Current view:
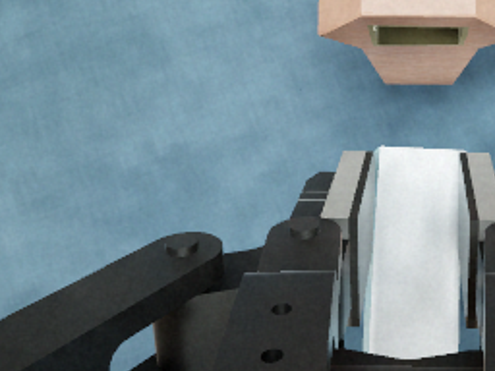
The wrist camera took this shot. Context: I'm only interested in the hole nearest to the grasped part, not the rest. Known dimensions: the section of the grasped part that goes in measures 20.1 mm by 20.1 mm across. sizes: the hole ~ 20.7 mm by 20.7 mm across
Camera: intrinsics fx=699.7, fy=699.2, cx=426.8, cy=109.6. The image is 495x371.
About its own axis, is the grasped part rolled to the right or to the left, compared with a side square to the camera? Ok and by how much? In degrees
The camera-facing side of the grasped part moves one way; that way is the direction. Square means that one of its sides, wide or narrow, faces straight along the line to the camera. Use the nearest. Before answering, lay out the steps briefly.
Across its leading end, its midline runs from [374, 150] to [456, 154]
Square to the camera, that would run from [374, 152] to [457, 152]
So it's rolled about 10° to the right
So: 10° right
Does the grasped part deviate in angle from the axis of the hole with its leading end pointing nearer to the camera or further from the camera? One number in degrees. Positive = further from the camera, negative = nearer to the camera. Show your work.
If it were straight, the grasped part would be seen about 87° from end-on
It's seen about 75° from end-on
Its tail end leans 87 - 75 = 12° nearer to the camera, so its leading end points further from the camera
So: 12
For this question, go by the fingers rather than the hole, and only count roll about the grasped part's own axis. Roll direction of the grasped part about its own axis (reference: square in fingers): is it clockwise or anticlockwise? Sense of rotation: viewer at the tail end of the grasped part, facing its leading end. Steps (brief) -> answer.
Across its leading end, its midline runs from [374, 150] to [456, 154]
Square in the fingers, that would run from [374, 152] to [457, 152]
So it's rolled about 11° clockwise
So: Clockwise
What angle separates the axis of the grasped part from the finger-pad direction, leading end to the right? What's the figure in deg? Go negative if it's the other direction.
0
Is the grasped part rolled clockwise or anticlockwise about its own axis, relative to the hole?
Clockwise
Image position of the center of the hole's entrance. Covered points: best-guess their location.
[418, 36]
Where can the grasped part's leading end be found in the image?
[416, 152]
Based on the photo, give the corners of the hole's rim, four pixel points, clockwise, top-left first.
[372, 26], [463, 27], [458, 45], [378, 44]
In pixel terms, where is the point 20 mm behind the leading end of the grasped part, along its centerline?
[415, 237]
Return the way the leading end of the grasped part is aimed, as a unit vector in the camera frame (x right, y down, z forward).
[0.00, -0.95, 0.31]
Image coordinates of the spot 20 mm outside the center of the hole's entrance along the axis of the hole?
[418, 119]
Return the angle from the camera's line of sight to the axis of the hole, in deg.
78
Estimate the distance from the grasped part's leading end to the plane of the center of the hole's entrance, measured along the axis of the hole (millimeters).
27.9
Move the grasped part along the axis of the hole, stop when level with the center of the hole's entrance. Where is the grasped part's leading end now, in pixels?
[416, 36]
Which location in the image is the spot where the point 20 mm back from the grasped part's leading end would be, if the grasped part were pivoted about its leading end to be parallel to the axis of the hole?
[415, 238]
